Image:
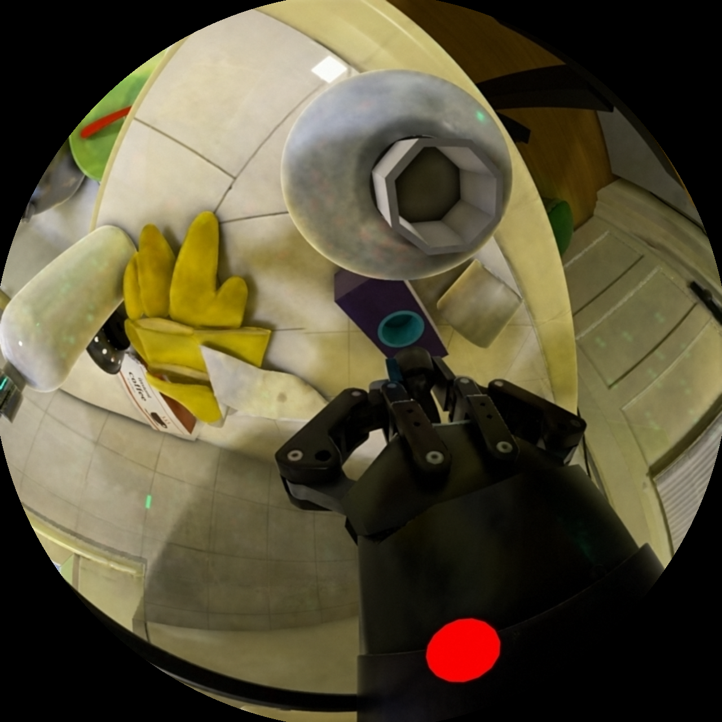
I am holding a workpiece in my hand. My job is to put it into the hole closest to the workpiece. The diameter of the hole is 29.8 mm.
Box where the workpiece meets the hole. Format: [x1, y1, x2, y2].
[320, 290, 480, 450]
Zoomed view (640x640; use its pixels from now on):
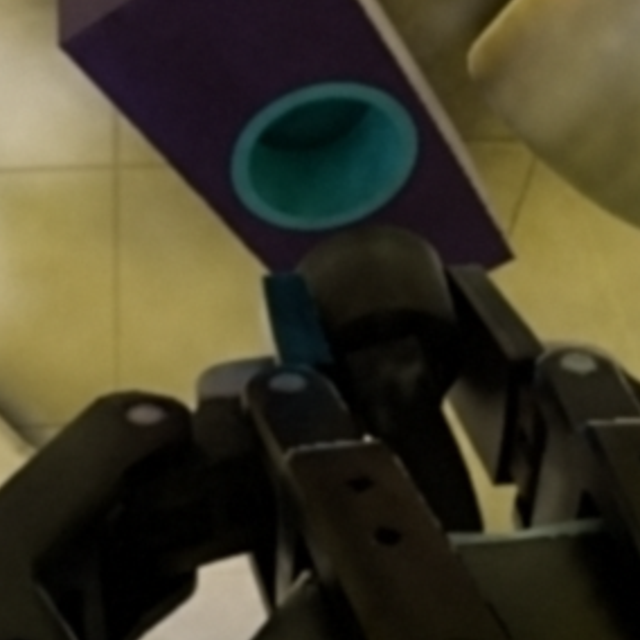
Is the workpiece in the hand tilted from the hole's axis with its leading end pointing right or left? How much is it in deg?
right, 1 degree
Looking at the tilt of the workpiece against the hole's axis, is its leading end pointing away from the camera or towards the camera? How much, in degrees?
away, 7 degrees
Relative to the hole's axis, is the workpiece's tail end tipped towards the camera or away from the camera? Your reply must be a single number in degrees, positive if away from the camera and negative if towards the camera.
-7
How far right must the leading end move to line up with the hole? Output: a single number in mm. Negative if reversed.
-0.3
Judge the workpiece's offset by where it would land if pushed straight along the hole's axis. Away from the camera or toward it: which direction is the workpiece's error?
Away from the camera.
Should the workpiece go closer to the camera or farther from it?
Closer
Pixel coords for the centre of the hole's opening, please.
[325, 160]
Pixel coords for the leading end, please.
[365, 284]
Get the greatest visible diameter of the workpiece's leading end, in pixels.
154 px
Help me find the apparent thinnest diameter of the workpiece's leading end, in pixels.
114 px
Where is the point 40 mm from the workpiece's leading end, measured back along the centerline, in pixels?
[412, 463]
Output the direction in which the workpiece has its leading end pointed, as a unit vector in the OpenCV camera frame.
[-0.03, -0.65, 0.76]
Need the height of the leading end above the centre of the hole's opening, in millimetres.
28.1 mm
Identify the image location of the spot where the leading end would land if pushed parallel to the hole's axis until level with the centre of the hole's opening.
[332, 178]
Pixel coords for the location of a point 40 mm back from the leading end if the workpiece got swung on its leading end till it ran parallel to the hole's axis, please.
[421, 480]
